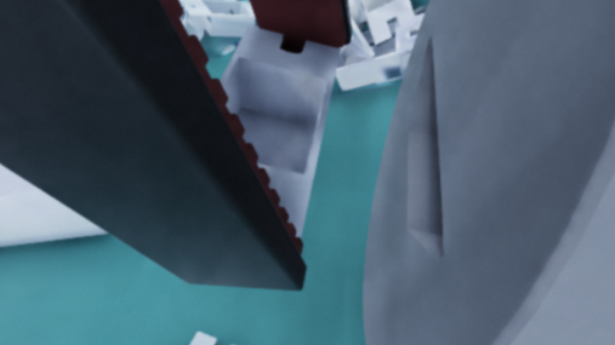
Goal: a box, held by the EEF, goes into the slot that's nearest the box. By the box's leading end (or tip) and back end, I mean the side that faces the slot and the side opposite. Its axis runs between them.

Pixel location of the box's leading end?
(320, 147)
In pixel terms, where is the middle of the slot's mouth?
(420, 146)
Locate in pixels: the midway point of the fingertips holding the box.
(287, 141)
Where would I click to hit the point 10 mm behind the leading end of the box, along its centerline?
(278, 138)
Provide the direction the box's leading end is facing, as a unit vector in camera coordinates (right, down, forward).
[0.98, 0.20, -0.01]
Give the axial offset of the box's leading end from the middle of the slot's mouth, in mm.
20.6
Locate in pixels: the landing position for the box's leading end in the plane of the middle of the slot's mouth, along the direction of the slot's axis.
(409, 163)
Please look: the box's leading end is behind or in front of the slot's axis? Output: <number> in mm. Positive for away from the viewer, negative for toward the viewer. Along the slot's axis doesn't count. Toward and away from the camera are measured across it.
5.9
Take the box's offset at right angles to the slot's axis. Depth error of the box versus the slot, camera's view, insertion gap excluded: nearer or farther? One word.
farther
